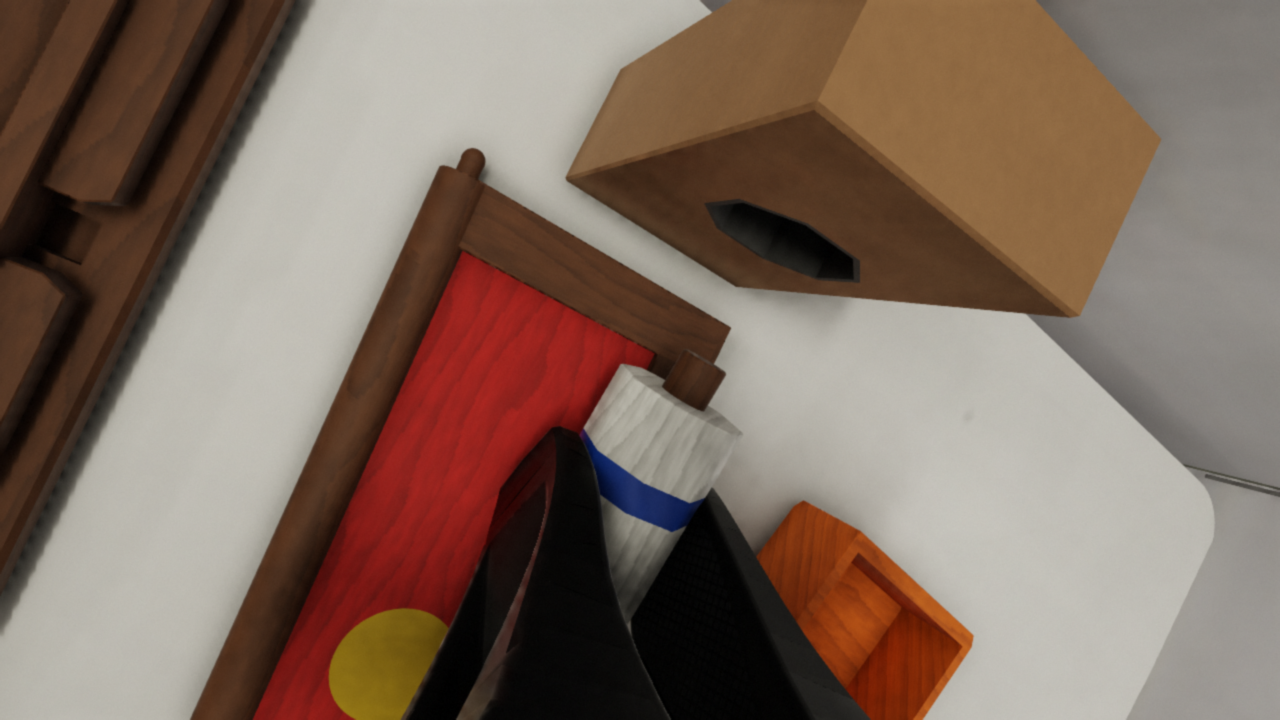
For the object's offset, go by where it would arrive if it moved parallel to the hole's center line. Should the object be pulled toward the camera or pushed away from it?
pulled
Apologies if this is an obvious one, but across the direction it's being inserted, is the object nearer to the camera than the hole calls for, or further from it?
further
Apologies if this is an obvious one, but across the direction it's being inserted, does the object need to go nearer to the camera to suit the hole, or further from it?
nearer
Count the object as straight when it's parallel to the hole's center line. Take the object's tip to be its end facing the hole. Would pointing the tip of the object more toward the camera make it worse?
Yes
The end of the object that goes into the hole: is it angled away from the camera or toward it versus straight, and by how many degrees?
Toward the camera, 9°
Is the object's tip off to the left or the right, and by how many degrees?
The right, 5°
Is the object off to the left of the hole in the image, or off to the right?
It's off to the left.
